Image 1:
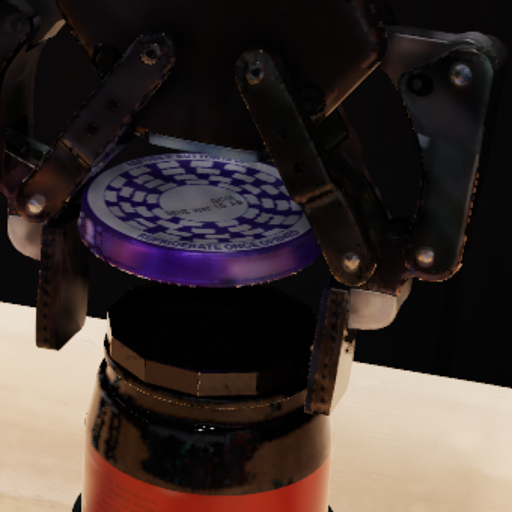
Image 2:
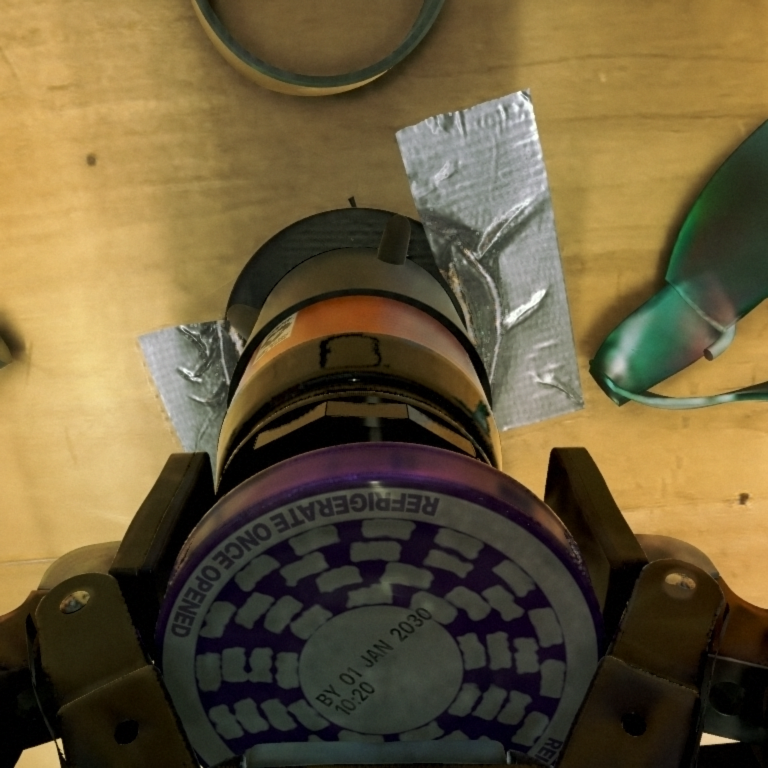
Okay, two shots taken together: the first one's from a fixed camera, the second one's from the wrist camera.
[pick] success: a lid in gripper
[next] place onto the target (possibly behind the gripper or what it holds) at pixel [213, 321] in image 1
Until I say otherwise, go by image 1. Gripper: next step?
Move the lid 4.6 mm to the right and 3.7 mm further from the camera. Then push it straight on.
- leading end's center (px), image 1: (201, 230)
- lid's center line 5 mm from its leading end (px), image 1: (202, 213)
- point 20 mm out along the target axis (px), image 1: (217, 256)
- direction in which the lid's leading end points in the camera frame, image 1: [-0.01, 0.89, 0.45]
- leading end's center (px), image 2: (380, 633)
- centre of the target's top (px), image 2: (361, 548)
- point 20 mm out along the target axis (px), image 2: (360, 617)
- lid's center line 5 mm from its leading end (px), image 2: (380, 656)
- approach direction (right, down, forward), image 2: [-0.03, -0.36, 0.93]
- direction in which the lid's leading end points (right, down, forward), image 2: [-0.01, -0.34, 0.94]
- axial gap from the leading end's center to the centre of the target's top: 29.4 mm
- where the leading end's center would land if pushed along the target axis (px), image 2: (376, 527)
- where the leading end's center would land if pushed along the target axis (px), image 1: (196, 326)
